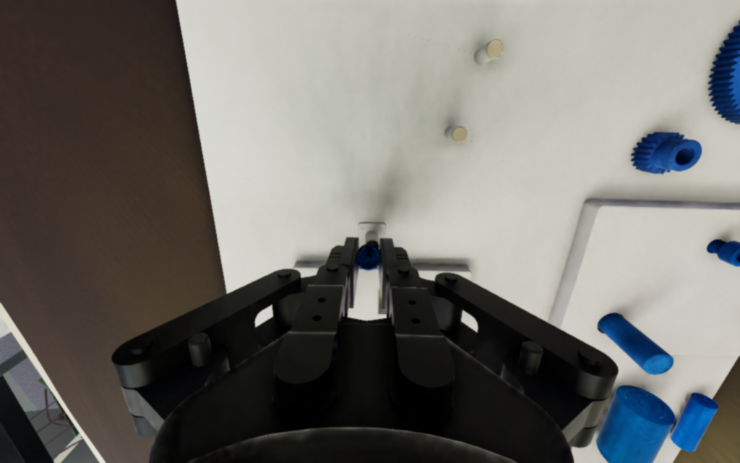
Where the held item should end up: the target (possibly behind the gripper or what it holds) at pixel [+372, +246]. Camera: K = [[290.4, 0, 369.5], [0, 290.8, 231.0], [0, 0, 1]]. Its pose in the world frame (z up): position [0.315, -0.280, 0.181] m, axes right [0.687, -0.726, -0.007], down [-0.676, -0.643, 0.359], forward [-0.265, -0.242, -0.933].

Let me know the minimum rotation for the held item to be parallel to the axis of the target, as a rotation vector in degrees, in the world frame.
[15, -15, 0]
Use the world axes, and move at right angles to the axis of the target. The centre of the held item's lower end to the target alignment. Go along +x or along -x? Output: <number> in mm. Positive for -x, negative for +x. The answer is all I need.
-4.4
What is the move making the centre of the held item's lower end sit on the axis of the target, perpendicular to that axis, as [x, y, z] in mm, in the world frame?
[4.4, 1.7, 0.0]
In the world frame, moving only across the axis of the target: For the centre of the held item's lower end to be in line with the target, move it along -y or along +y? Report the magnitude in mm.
+y, 1.7 mm
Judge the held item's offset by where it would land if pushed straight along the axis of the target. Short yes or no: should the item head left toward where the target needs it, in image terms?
No
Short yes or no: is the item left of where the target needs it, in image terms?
Yes
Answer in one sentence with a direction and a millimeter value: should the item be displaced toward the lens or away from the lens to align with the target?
It should be displaced 4.4 mm toward the lens.
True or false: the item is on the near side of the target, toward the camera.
False
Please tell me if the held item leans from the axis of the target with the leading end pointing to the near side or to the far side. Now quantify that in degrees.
far side, 21.4°
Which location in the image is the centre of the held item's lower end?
(369, 255)
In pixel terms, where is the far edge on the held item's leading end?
(368, 267)
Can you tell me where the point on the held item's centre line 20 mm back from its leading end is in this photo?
(368, 258)
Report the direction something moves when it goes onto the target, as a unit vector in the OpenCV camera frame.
[0.01, -0.36, 0.93]
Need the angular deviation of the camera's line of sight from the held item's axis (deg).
4.4°
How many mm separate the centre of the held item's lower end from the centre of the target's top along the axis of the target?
3.3 mm
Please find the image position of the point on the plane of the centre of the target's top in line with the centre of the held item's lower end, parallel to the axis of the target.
(369, 253)
